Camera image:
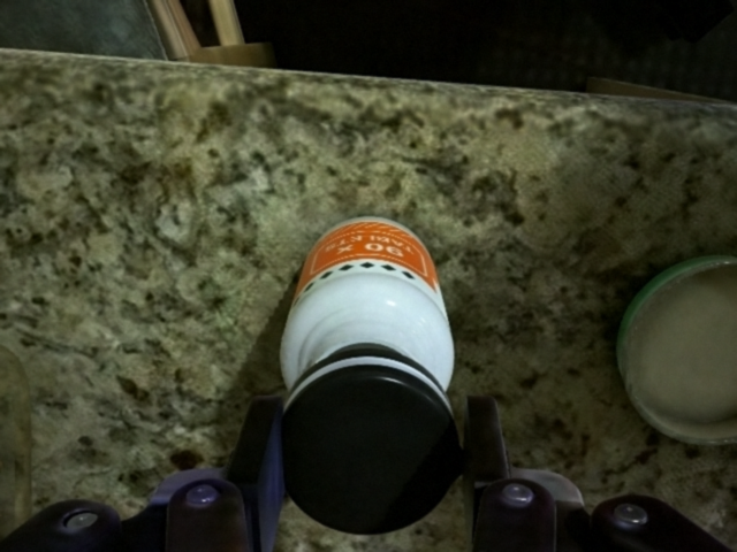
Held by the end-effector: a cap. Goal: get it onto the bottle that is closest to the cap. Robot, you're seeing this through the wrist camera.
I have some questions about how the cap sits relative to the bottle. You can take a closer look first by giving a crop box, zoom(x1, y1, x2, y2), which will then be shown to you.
zoom(230, 240, 530, 540)
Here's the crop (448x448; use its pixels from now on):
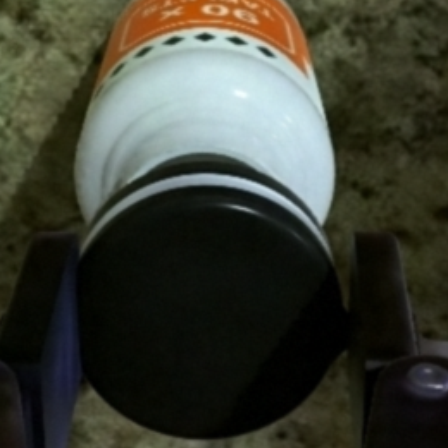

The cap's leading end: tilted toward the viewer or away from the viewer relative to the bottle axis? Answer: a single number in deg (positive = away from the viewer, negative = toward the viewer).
0

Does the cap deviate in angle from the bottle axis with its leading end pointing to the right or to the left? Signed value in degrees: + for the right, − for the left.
-1

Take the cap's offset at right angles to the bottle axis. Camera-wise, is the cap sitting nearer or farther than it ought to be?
nearer

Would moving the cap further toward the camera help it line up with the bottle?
No
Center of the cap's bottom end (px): (204, 280)
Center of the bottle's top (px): (203, 230)
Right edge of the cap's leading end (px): (334, 281)
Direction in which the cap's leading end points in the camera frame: [-0.01, -0.28, 0.96]
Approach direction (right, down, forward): [0.01, -0.29, 0.96]
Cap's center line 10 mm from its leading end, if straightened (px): (203, 311)
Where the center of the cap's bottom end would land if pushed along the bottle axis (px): (205, 218)
